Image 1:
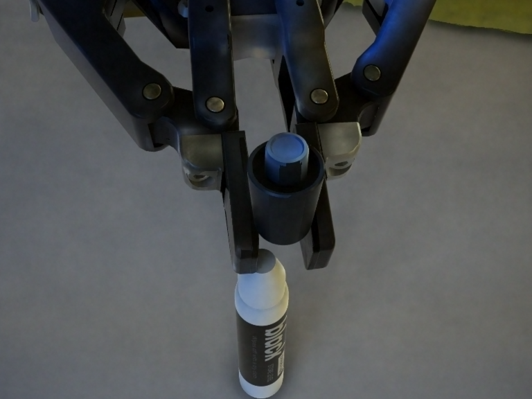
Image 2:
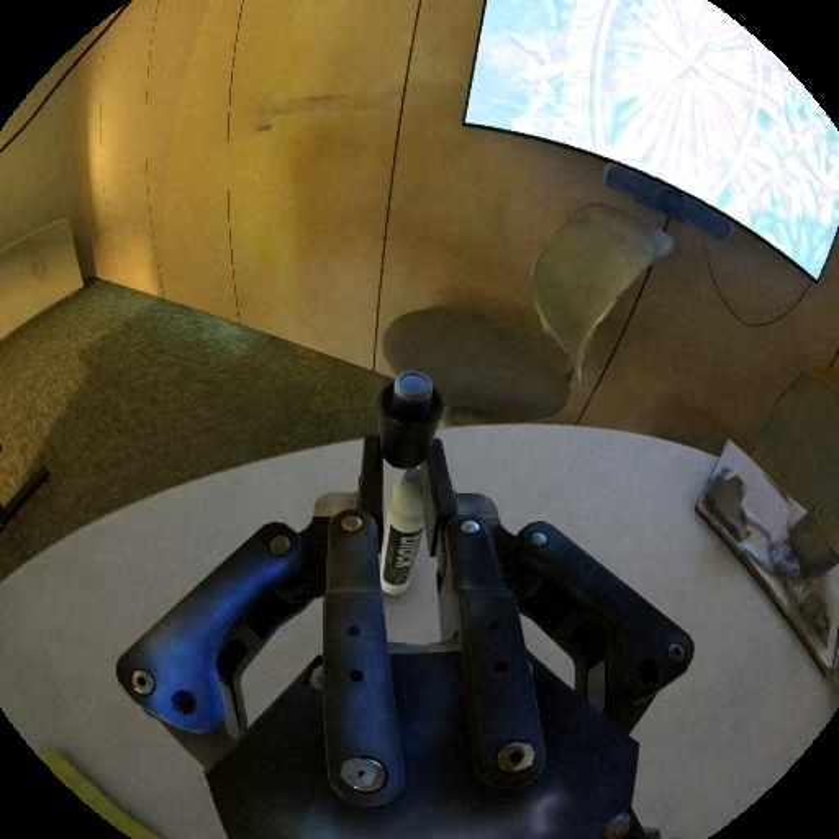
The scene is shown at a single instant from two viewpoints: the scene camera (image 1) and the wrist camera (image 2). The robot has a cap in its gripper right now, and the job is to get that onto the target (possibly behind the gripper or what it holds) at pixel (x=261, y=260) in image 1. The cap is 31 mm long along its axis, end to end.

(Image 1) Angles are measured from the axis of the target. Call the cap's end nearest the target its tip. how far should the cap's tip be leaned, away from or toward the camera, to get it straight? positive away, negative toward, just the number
+6°
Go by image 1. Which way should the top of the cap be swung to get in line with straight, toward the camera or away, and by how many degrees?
Toward the camera, 6°
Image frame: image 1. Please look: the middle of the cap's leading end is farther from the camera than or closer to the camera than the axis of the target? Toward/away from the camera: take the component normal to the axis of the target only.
Farther
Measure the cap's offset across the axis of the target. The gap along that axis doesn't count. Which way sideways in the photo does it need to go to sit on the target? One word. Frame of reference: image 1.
left
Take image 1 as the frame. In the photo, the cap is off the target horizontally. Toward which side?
The right side
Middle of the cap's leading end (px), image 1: (282, 222)
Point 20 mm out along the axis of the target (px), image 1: (261, 226)
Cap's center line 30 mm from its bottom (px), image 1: (287, 148)
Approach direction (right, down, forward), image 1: [-0.01, 0.52, 0.85]
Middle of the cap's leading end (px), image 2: (404, 450)
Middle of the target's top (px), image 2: (415, 475)
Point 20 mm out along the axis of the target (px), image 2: (423, 438)
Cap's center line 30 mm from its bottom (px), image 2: (413, 383)
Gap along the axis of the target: 16.5 mm
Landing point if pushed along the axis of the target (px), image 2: (399, 480)
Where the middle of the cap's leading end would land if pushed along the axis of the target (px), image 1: (281, 250)
